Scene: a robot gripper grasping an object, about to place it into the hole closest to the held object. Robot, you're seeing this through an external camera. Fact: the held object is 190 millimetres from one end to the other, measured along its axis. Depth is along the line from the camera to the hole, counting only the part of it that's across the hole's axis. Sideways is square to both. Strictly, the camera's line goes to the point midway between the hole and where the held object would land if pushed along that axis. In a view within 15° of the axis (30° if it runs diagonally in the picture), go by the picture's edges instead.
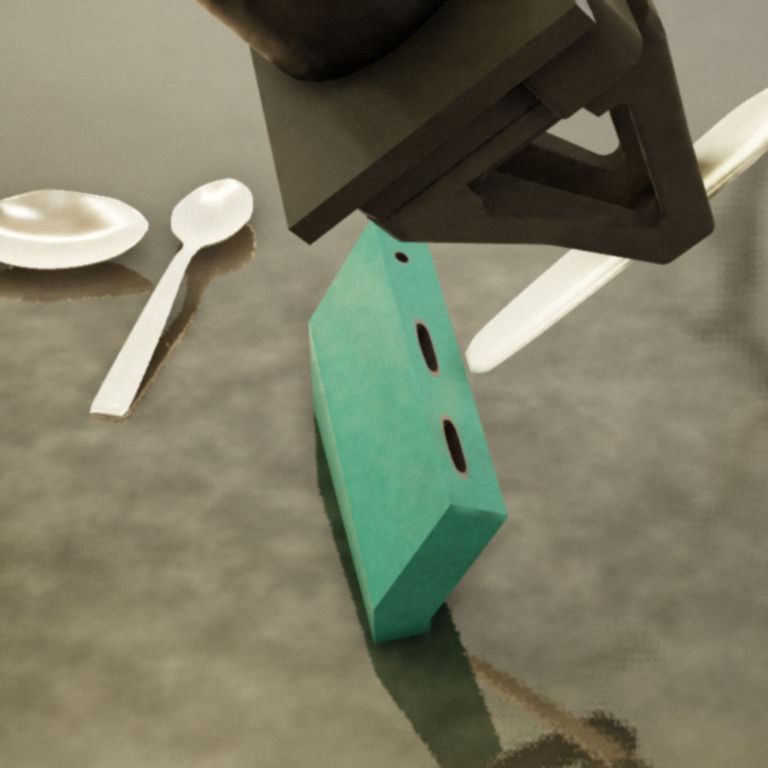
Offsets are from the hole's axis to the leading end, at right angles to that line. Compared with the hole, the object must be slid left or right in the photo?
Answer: Left
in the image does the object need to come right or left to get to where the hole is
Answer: left
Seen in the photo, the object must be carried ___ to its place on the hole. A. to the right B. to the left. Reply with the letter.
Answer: B
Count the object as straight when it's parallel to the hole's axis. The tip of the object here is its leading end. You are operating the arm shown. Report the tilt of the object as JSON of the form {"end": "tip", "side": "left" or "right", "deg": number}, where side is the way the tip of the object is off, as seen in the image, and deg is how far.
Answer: {"end": "tip", "side": "left", "deg": 16}
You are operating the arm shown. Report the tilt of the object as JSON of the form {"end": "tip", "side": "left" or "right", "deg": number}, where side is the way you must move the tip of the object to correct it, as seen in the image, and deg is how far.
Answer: {"end": "tip", "side": "right", "deg": 16}
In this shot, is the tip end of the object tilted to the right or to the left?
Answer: It's tilted to the left.
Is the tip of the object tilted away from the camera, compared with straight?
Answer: No
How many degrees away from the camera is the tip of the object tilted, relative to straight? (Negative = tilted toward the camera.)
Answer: -14°
